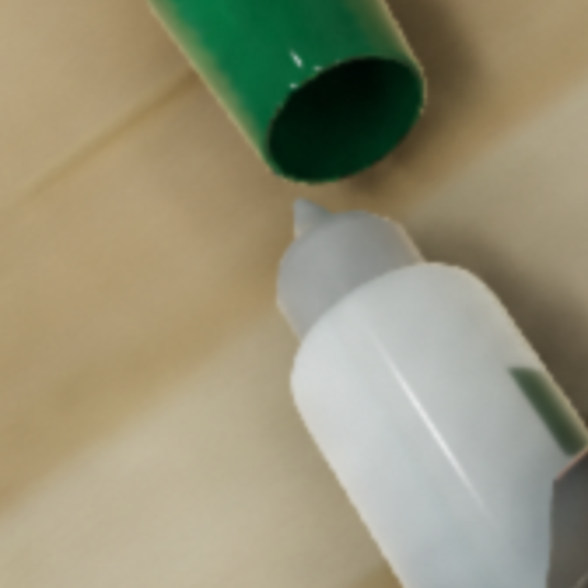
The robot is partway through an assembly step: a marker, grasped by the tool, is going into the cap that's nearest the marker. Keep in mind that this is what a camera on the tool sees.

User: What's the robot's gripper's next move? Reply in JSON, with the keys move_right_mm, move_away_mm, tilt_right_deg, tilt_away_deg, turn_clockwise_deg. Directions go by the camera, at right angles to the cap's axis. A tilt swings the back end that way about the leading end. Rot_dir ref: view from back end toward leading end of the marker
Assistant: {"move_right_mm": 6.7, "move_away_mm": -0.3, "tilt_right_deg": -2, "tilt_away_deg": -1, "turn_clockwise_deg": 0}
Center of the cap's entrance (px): (345, 120)
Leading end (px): (299, 202)
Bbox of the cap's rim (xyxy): [268, 57, 419, 180]
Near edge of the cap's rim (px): (318, 73)
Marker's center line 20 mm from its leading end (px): (414, 380)
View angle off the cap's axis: 52°
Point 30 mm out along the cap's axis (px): (514, 387)
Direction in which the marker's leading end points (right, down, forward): [-0.52, -0.72, 0.47]
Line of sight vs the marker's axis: 54°
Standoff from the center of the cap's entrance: 4.6 mm
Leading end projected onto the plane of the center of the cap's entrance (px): (276, 164)
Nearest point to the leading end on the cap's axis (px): (369, 157)
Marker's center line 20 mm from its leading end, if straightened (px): (407, 383)
